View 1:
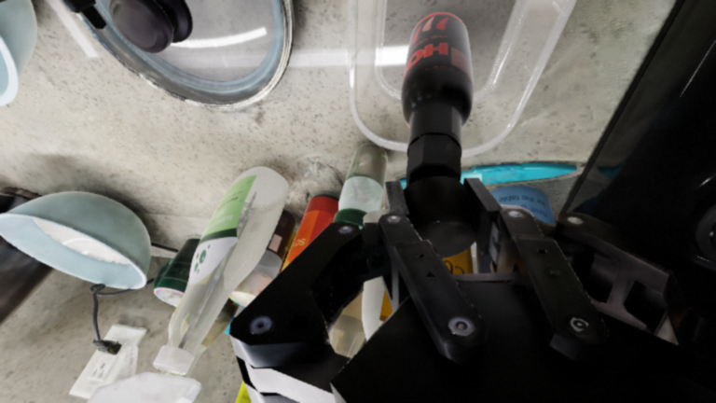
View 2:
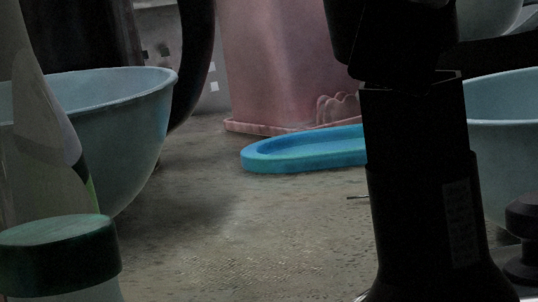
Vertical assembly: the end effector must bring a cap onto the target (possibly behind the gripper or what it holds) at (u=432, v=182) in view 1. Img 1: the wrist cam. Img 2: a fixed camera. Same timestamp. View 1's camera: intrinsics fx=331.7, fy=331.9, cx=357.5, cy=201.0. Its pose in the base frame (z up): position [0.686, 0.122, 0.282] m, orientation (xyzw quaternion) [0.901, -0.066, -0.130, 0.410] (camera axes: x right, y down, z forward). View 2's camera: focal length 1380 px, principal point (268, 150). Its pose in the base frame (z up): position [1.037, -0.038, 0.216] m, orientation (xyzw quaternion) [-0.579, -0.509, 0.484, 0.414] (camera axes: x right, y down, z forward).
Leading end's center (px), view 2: (396, 45)
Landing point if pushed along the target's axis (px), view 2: (401, 80)
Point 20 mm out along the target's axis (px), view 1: (431, 212)
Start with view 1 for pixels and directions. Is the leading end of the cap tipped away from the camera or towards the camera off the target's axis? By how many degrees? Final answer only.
2° towards
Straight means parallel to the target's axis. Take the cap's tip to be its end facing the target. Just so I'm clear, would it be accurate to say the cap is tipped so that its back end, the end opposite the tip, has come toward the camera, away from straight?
No
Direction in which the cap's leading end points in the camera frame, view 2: [0.18, 0.91, 0.37]
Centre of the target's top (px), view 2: (409, 79)
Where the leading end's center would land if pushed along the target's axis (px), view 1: (431, 185)
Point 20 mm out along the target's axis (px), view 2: (400, 5)
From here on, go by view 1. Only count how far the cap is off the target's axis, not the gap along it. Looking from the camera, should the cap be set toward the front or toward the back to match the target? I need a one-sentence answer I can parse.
It should be set toward the front.
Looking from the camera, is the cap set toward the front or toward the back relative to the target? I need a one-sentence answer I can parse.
It is set toward the back.
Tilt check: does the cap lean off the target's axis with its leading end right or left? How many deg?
11° left
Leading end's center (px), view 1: (431, 199)
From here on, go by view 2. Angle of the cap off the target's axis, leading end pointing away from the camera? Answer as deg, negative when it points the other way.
11
